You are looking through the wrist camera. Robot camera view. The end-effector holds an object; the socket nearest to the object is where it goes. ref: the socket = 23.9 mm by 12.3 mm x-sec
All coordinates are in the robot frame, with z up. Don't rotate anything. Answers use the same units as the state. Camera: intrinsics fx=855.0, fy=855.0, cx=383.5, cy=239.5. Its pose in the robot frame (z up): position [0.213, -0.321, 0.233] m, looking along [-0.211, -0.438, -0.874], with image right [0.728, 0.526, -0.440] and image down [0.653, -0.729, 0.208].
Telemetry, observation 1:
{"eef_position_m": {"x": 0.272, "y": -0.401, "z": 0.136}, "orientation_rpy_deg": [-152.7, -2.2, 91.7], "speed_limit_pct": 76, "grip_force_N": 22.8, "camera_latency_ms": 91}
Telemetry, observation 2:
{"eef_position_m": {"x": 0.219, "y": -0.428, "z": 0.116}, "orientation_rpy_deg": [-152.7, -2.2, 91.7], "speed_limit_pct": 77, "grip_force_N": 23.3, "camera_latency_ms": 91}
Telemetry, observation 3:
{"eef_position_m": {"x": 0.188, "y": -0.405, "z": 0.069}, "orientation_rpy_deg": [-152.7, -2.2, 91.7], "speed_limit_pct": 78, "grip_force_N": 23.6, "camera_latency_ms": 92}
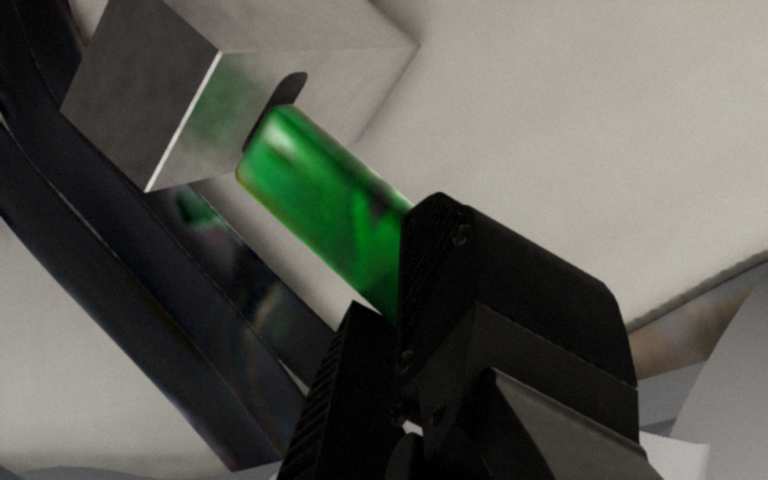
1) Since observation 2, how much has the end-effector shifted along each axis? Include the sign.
{"x": -0.031, "y": 0.023, "z": -0.047}
